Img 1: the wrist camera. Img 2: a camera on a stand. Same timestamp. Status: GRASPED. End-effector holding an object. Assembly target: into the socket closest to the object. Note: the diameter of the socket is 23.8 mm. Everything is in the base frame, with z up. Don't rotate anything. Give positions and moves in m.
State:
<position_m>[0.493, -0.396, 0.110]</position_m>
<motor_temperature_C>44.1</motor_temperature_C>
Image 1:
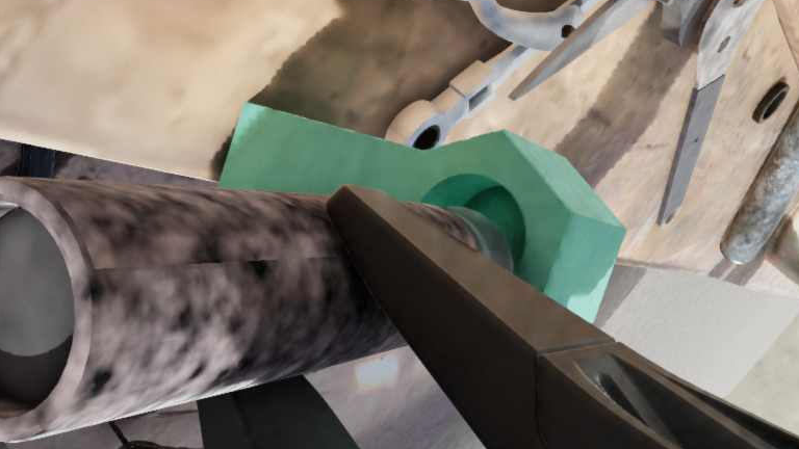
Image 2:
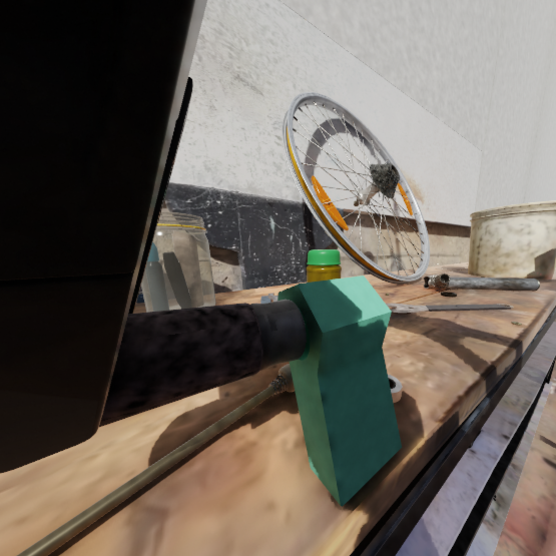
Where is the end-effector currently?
[0.493, -0.396, 0.110]
